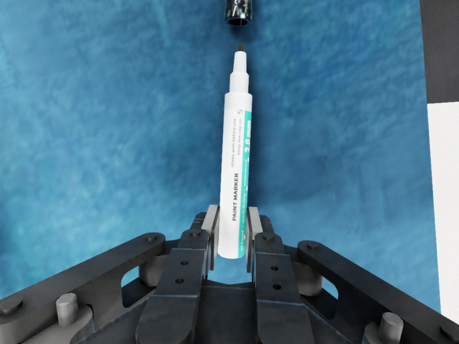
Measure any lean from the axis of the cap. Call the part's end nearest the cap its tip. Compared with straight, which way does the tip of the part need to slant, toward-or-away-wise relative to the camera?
Toward the camera
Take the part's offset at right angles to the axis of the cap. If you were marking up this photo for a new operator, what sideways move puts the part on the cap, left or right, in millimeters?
Left, 3 mm
